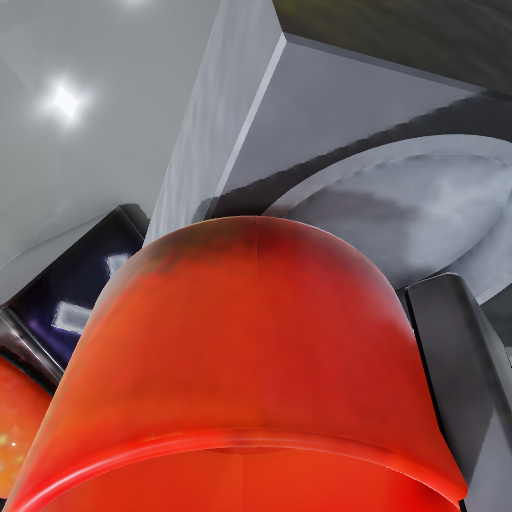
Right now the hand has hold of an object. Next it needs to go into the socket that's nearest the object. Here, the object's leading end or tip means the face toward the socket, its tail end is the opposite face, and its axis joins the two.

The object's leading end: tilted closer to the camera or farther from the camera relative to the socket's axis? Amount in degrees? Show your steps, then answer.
If it were straight, the object would be seen about 61° from end-on
It's seen about 41° from end-on
Its tail end leans 61 - 41 = 20° closer to the camera, so its leading end points farther from the camera
Answer: 20 deg farther
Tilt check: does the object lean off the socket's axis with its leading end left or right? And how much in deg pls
2 deg right
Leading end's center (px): (247, 346)
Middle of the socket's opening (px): (391, 264)
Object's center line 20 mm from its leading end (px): (248, 438)
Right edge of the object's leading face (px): (398, 311)
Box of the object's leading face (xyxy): [94, 212, 398, 446]
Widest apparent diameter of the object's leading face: 304 px
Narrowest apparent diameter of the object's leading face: 234 px
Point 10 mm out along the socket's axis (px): (407, 307)
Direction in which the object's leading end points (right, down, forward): [-0.02, -0.53, 0.85]
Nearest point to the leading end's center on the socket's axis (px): (413, 322)
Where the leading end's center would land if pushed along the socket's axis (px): (237, 284)
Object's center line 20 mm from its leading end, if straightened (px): (266, 460)
